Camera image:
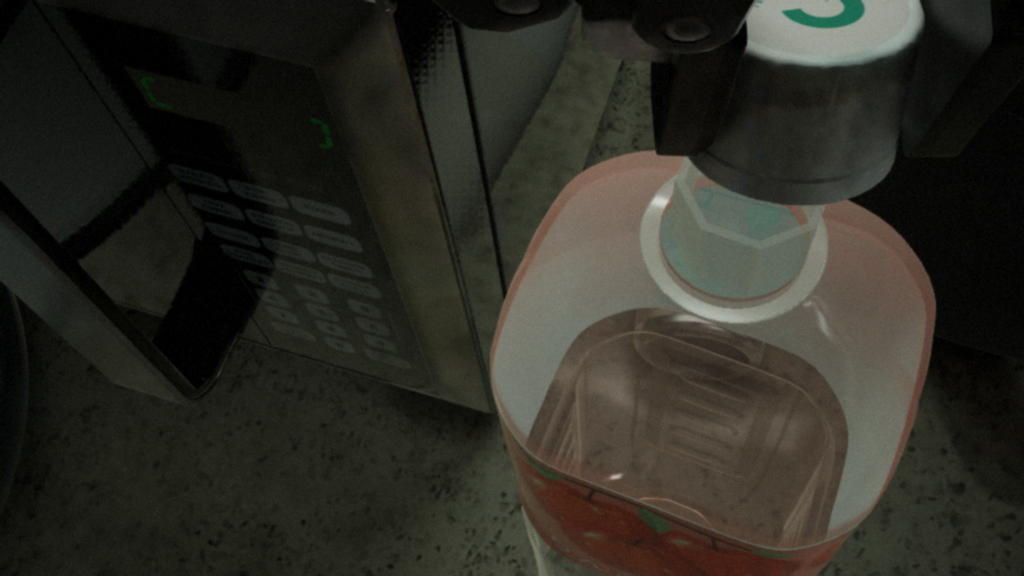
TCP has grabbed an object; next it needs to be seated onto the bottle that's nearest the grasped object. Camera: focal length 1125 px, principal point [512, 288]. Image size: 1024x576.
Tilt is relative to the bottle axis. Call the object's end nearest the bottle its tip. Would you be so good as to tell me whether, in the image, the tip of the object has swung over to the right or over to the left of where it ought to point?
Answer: It has swung 5° over to the right.
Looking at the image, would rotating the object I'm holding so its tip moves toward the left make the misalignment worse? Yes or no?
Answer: No
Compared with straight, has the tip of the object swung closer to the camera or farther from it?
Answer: closer
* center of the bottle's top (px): [755, 179]
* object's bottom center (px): [786, 141]
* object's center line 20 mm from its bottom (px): [806, 23]
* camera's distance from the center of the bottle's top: 18.4 cm
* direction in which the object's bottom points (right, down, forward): [0.03, 0.72, 0.70]
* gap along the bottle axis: 12.7 mm
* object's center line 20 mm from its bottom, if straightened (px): [810, 60]
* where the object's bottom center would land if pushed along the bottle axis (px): [774, 185]
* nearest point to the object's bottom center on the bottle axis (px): [766, 135]
